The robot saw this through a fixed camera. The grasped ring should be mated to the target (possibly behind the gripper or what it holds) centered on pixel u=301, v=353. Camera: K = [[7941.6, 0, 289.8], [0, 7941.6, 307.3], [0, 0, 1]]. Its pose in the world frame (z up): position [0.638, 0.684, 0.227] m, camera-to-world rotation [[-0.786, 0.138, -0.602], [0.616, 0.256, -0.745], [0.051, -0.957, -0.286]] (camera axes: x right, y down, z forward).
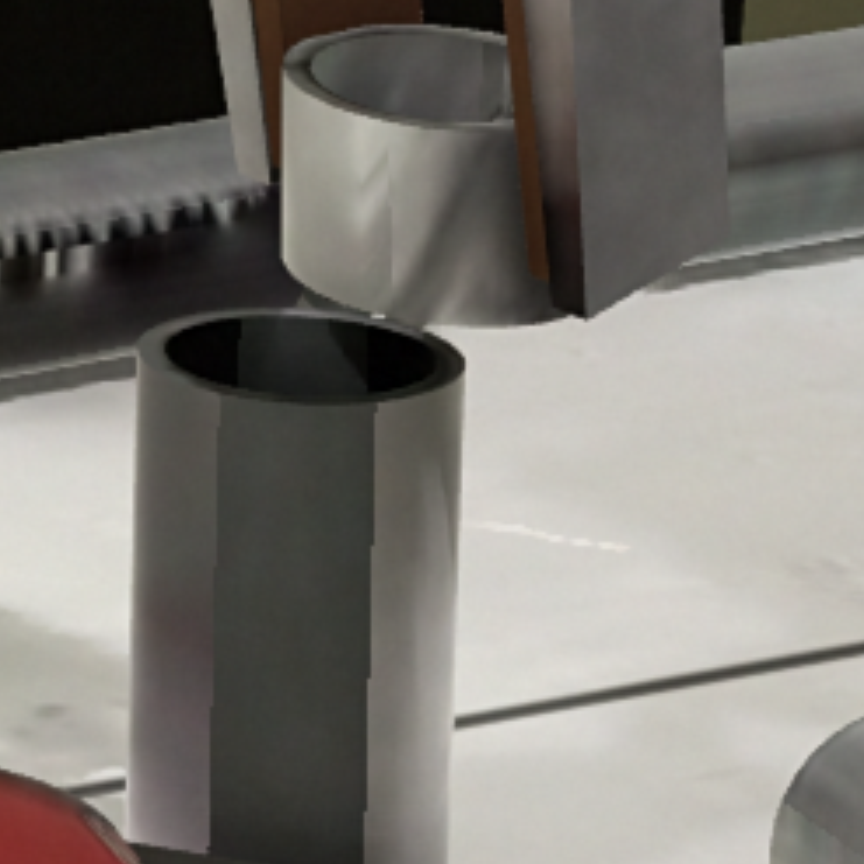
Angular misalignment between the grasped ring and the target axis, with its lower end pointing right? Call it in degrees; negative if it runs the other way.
+0.4
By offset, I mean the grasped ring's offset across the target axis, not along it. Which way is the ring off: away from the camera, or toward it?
away
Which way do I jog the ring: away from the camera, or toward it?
toward
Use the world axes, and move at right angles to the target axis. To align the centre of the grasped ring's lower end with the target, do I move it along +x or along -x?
+x
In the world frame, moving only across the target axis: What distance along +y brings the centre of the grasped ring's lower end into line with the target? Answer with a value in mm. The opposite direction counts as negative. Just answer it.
-1
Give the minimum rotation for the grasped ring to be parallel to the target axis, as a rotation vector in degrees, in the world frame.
[4, -4, 0]
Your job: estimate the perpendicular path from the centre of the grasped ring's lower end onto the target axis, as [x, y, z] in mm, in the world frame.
[13.0, -0.8, 0.0]
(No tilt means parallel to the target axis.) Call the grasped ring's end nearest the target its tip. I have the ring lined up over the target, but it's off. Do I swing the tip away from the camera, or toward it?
Toward the camera.
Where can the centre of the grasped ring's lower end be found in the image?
(440, 275)
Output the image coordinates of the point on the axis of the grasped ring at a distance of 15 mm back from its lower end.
(450, 97)
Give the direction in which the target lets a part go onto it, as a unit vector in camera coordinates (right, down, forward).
[-0.05, 0.96, 0.29]
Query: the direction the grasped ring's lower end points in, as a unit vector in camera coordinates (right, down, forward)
[-0.04, 0.93, 0.37]
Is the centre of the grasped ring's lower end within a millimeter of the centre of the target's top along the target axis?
No
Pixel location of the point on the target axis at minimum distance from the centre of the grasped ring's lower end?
(304, 295)
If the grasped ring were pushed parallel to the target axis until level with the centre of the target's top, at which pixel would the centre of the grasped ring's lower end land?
(437, 332)
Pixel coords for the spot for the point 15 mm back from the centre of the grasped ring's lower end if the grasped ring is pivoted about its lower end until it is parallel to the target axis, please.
(451, 92)
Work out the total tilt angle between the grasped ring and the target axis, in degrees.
5.2°
